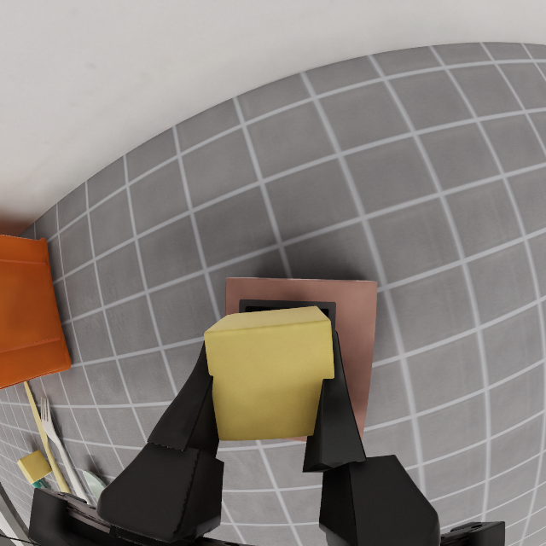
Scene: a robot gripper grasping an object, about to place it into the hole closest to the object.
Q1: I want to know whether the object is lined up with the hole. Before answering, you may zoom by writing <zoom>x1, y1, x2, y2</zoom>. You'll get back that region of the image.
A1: <zoom>200, 290, 360, 450</zoom>
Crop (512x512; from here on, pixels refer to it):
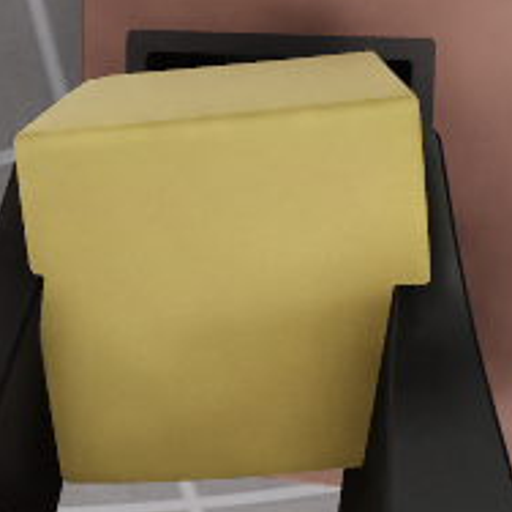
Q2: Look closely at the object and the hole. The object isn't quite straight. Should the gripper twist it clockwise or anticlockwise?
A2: clockwise
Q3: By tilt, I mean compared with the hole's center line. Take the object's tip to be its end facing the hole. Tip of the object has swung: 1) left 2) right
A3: 1
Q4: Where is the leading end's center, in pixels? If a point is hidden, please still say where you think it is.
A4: x=242, y=204
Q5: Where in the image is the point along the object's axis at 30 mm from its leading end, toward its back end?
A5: x=230, y=293
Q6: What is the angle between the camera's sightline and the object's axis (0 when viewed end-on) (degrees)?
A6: 16 degrees
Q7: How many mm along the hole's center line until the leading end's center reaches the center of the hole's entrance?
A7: 8.9 mm
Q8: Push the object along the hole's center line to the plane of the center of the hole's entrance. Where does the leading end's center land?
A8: x=259, y=186
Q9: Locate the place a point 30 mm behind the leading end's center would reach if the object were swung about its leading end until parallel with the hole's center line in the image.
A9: x=164, y=287
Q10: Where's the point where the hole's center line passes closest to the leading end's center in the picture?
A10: x=255, y=207
